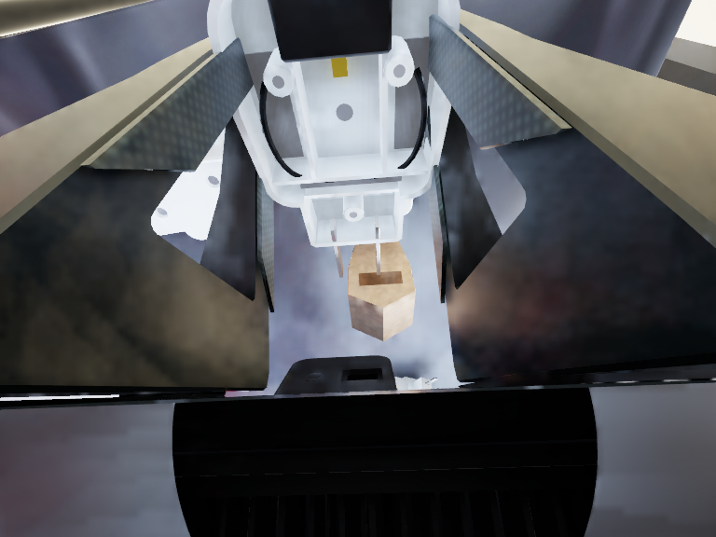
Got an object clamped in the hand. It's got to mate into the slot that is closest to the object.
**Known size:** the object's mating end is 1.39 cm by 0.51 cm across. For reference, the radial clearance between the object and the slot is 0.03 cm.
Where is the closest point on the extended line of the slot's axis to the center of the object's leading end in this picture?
(380, 276)

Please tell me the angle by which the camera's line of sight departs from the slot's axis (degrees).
43 degrees

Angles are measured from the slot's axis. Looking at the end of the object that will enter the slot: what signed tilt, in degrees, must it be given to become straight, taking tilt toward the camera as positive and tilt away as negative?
7°

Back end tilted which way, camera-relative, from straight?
Toward the camera.

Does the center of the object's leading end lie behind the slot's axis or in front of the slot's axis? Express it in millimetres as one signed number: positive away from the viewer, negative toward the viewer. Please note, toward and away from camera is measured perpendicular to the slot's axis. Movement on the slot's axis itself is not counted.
3.0

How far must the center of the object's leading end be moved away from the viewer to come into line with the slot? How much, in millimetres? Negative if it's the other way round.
-3.0

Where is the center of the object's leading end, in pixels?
(359, 270)

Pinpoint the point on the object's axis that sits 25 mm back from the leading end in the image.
(353, 215)

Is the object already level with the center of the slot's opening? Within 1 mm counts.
yes

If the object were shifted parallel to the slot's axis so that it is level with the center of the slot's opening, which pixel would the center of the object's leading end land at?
(359, 272)

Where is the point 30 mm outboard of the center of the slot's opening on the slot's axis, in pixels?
(378, 201)

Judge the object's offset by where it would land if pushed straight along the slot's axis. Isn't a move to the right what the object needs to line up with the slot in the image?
Yes

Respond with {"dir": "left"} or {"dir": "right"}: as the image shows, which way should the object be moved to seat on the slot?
{"dir": "right"}

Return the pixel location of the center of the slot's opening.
(380, 278)
